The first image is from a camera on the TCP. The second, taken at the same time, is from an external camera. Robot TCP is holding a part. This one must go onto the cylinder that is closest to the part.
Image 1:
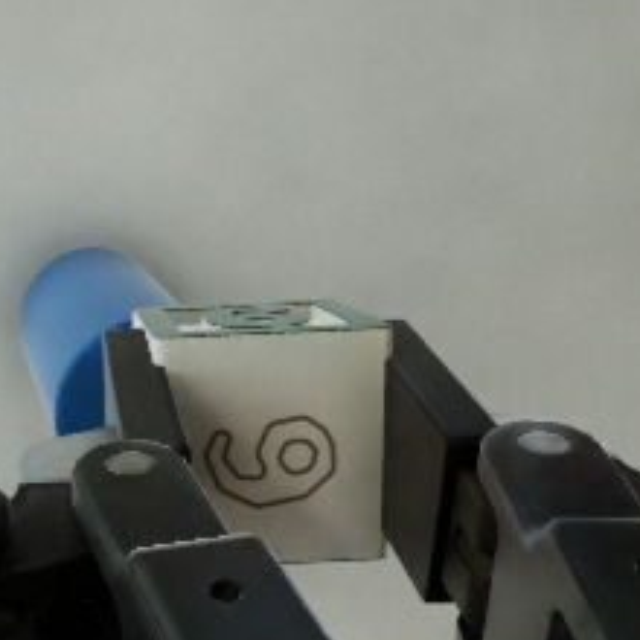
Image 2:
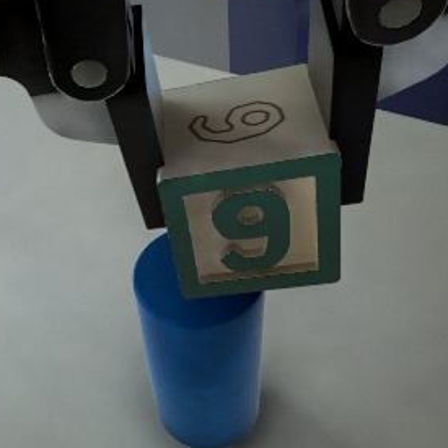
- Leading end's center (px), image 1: (232, 403)
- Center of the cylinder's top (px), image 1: (147, 411)
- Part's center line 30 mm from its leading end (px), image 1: (274, 451)
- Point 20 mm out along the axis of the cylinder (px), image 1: (176, 457)
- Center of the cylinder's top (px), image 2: (197, 270)
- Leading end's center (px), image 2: (251, 239)
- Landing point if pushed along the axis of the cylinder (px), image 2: (251, 258)
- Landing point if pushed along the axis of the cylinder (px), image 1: (222, 391)

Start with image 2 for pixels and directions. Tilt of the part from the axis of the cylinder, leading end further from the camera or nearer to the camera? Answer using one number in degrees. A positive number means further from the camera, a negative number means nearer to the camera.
-6

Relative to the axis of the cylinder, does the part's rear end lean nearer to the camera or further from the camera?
Further

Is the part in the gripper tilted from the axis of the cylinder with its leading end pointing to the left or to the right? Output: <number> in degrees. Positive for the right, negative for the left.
5

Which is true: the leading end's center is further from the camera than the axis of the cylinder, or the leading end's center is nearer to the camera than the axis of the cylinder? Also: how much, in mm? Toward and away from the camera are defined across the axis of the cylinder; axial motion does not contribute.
Further, 3 mm

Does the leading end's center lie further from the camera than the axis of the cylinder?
Yes

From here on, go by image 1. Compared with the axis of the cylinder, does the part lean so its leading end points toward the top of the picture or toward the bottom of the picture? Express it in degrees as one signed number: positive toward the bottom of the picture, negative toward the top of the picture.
6

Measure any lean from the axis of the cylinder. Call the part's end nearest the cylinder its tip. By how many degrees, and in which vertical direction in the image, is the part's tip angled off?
6° down
